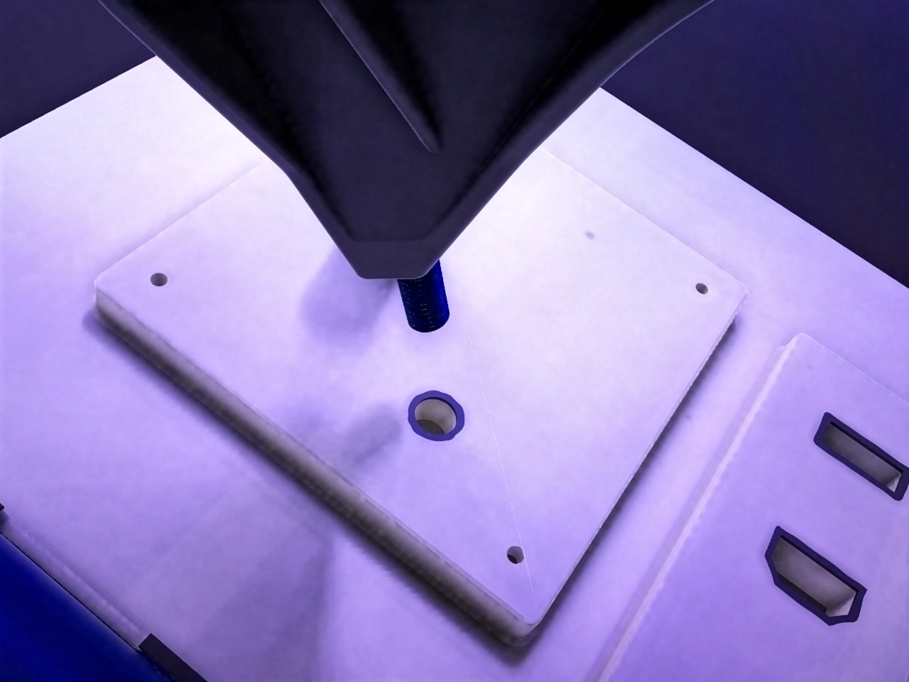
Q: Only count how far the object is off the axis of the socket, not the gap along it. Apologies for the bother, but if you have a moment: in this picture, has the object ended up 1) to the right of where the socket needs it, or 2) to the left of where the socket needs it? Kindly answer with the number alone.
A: 2

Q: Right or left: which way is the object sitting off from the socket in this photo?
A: left

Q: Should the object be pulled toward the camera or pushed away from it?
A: pulled

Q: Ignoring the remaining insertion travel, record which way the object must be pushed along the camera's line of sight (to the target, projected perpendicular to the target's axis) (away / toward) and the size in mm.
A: Toward, 7 mm

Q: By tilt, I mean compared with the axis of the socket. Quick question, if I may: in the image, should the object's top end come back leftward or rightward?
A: It should come back 22° rightward.

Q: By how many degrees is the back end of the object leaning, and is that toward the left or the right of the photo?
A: 22°, toward the left.
